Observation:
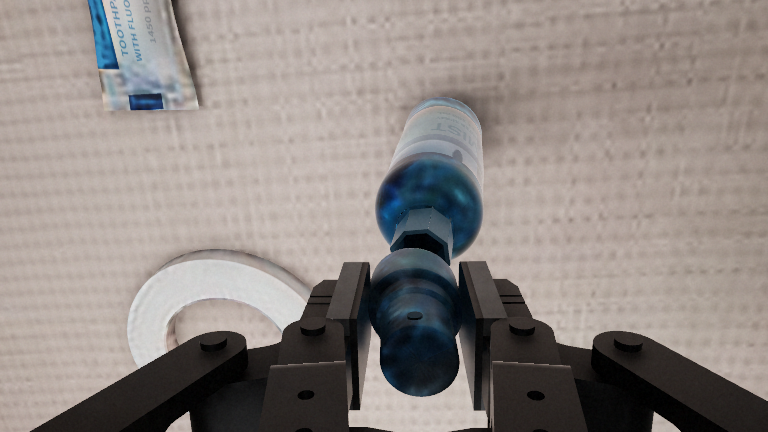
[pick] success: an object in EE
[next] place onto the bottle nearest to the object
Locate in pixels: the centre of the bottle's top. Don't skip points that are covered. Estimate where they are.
(420, 256)
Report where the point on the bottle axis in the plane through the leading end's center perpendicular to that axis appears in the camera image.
(415, 281)
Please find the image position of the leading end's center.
(413, 287)
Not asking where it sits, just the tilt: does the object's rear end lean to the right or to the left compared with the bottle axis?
Right
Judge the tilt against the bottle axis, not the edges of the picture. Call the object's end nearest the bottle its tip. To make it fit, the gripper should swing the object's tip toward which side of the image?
Right
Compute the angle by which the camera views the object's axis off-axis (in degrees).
22°
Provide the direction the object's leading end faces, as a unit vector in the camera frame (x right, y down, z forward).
[0.04, -0.27, 0.96]
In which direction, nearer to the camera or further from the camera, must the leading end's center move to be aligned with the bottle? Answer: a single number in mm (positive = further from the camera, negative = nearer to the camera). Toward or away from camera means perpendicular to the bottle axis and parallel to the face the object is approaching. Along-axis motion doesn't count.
-1.8
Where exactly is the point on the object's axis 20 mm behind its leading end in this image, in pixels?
(414, 318)
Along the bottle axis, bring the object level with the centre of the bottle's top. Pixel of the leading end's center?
(418, 262)
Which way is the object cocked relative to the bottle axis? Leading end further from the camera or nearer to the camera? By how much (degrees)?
Further, 9°
